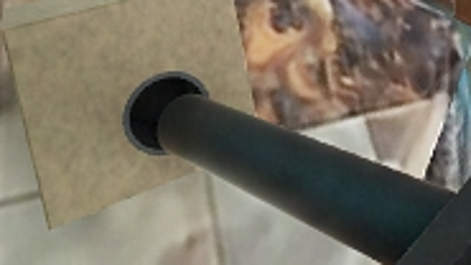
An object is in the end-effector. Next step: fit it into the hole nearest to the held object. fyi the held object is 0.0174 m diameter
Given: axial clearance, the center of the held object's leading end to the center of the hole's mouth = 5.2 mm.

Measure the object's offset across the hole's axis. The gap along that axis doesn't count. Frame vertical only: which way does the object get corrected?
Toward the top
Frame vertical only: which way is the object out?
Toward the bottom
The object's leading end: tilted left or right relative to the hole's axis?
left
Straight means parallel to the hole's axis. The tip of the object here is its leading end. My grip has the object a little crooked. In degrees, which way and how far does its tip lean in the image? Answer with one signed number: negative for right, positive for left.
16°
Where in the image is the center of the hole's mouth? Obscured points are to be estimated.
(168, 113)
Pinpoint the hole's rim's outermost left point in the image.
(128, 120)
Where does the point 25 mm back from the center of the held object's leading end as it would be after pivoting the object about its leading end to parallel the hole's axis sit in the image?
(207, 151)
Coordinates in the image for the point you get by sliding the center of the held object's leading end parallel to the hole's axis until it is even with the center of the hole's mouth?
(181, 118)
